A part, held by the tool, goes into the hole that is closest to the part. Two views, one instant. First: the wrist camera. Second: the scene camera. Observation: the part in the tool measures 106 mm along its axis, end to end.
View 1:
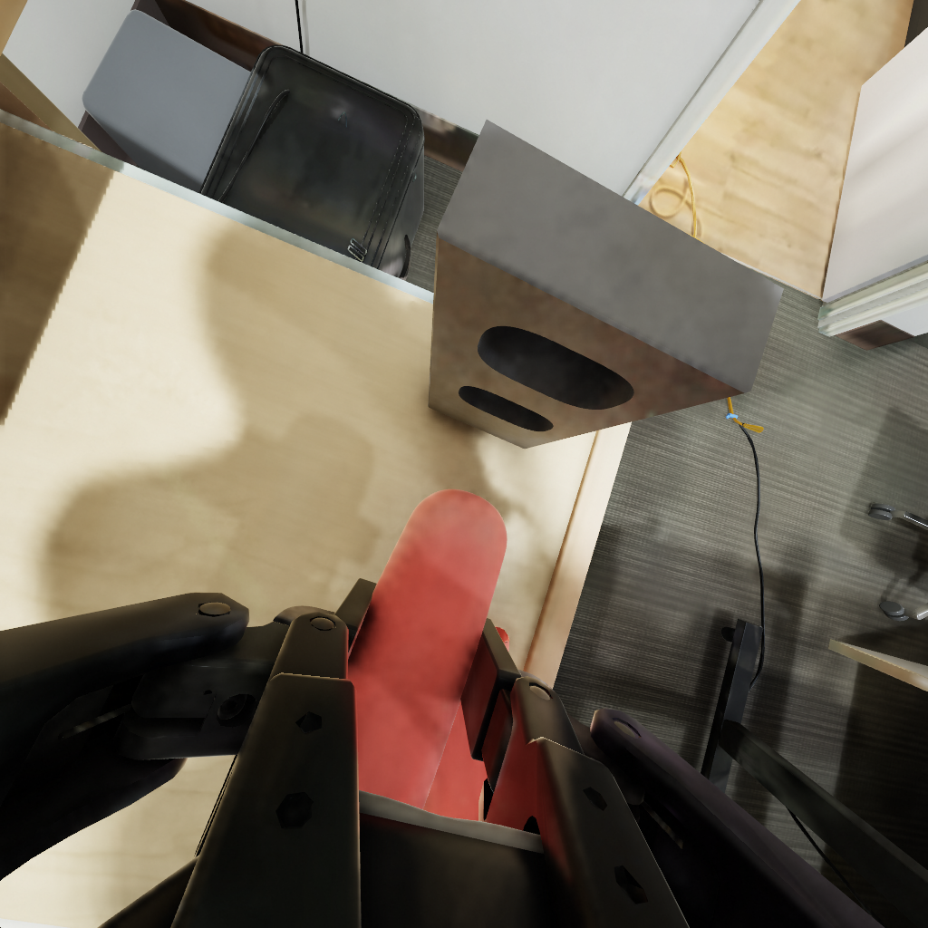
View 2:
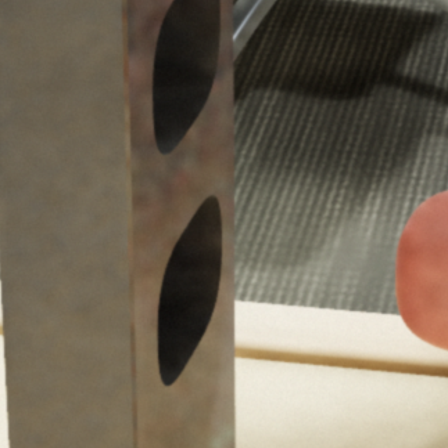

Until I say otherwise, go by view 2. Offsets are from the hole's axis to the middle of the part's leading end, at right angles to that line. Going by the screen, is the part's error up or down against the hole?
The error is up on the screen.
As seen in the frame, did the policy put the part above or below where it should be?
Above
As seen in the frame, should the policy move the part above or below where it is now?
Below
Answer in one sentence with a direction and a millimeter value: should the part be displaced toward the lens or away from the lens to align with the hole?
It should be displaced 6 mm away from the lens.
